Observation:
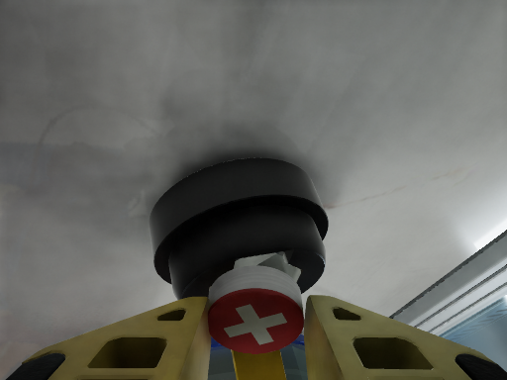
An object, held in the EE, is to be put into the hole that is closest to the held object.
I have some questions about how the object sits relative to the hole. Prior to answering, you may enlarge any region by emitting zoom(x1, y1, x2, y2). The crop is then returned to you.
zoom(170, 170, 380, 380)
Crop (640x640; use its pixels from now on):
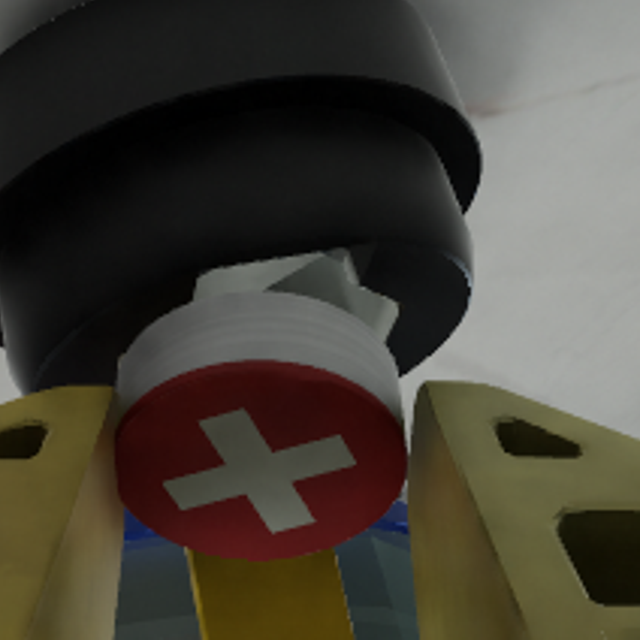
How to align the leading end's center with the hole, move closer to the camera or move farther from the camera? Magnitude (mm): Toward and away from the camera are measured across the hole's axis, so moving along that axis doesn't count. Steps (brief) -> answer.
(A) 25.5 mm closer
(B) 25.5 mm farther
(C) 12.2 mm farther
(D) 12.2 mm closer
Leading end at (258, 388), hole at (260, 348)
Gap along the axis ≈ 8.3 mm
Pushed straight in, it lands at (232, 294)
Its miss has a component of 59.5 px closer to the camera
Scale that way ≈ 4.86 px/mm
Offset = 59.5 / 4.86 = 12.2 mm
So: C
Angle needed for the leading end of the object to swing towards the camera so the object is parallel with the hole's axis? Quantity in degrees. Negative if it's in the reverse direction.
21
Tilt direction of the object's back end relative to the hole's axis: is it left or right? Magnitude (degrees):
12° left
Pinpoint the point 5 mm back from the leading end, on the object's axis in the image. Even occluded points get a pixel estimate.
(258, 440)
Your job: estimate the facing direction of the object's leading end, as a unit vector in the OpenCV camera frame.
[0.00, -0.57, 0.82]
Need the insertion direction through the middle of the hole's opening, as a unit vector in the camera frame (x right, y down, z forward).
[-0.25, -0.78, 0.57]
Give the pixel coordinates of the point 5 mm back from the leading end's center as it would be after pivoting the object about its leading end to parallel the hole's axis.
(274, 448)
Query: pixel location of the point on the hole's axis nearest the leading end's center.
(284, 435)
